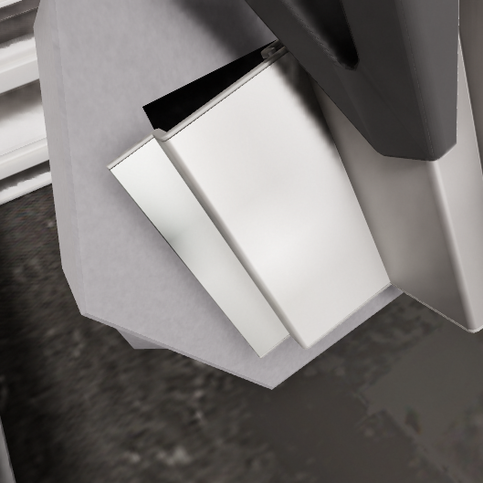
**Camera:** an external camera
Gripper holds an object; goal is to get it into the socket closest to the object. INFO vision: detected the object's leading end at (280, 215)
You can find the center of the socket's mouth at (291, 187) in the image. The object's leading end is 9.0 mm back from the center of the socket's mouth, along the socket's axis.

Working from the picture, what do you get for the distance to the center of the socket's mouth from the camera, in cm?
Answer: 11.4 cm
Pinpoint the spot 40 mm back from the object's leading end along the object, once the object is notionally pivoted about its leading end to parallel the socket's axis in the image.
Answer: (406, 254)
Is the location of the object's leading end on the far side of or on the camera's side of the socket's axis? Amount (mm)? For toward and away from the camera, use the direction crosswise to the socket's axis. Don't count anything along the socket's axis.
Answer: camera's side, 6.7 mm
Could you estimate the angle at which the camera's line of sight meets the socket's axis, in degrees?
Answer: 31.5 degrees
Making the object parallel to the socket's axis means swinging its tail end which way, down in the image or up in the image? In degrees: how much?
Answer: up, 6.2 degrees
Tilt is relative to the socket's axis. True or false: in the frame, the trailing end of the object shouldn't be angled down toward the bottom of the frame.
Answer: True
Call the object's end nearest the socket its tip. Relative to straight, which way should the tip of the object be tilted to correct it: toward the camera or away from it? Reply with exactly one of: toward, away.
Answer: toward
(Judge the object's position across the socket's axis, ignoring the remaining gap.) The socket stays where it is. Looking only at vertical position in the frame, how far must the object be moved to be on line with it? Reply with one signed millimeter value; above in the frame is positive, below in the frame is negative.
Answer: +6.7 mm
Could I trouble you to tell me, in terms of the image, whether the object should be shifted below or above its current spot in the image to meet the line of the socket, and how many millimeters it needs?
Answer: Above, 6.7 mm
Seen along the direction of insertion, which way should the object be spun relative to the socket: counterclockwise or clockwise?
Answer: It should be spun clockwise.
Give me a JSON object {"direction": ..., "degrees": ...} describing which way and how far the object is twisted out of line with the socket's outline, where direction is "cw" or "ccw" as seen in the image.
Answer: {"direction": "ccw", "degrees": 8.4}
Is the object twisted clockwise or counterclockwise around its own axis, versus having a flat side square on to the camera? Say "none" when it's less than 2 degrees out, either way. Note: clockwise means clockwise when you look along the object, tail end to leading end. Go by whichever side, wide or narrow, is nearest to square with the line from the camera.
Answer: clockwise
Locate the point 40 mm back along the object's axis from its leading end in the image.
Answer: (385, 279)
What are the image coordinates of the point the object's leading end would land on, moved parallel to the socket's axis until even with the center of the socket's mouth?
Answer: (262, 209)
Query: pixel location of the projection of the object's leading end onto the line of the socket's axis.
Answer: (311, 192)
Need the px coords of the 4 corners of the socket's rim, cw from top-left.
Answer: (142, 106), (334, 10), (387, 240), (257, 329)
